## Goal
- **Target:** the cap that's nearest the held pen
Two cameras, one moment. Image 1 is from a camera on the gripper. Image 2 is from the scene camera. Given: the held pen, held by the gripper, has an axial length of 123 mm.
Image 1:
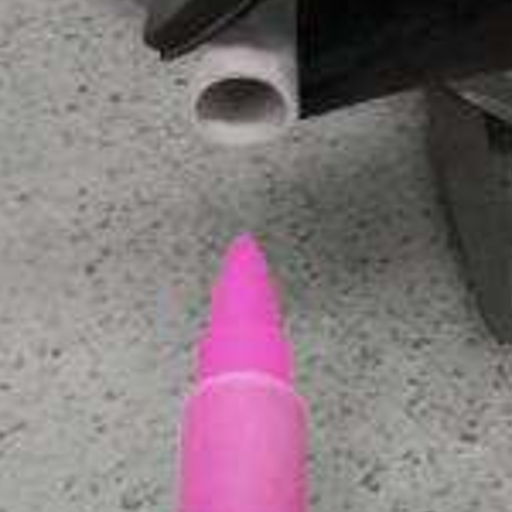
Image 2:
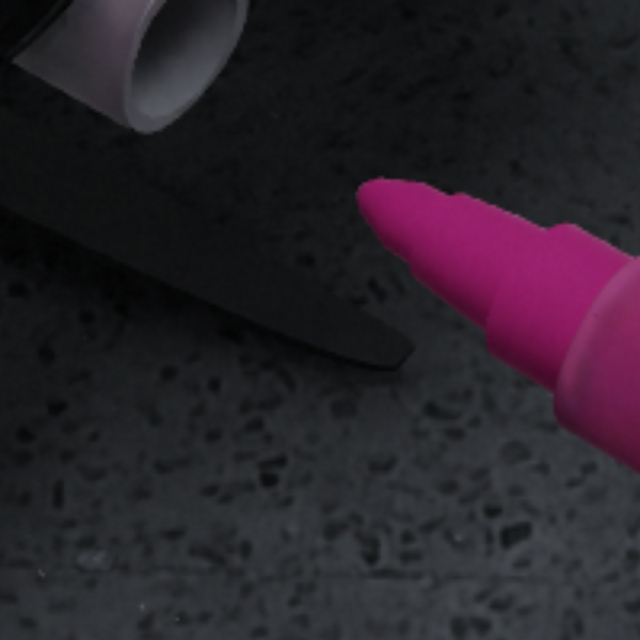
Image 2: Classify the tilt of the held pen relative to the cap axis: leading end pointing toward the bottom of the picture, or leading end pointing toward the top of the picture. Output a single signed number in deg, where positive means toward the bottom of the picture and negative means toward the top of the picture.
-1
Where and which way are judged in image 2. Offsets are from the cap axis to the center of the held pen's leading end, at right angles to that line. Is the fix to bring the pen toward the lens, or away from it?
Toward the lens, 4 mm.
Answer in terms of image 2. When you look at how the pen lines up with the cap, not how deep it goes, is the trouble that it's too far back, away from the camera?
Yes
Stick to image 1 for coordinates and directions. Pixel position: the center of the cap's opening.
(241, 110)
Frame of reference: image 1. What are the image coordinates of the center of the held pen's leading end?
(243, 237)
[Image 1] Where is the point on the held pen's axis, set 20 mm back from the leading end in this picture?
(242, 367)
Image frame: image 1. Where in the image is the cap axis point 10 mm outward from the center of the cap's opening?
(241, 165)
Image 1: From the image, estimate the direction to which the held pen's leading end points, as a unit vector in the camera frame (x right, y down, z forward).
[-0.03, -0.84, 0.54]
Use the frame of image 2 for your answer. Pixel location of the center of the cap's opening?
(184, 44)
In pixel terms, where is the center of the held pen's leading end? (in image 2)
(361, 190)
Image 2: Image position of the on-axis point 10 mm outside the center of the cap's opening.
(281, 98)
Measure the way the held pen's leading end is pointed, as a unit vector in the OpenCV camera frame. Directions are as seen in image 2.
[-0.70, -0.52, 0.50]
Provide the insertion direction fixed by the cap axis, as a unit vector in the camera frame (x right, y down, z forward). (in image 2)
[-0.70, -0.51, 0.51]
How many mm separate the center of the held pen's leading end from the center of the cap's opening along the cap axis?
18 mm
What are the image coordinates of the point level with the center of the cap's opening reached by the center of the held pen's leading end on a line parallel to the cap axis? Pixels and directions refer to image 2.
(188, 91)
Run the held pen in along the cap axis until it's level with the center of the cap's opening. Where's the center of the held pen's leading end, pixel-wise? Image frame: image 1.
(244, 136)
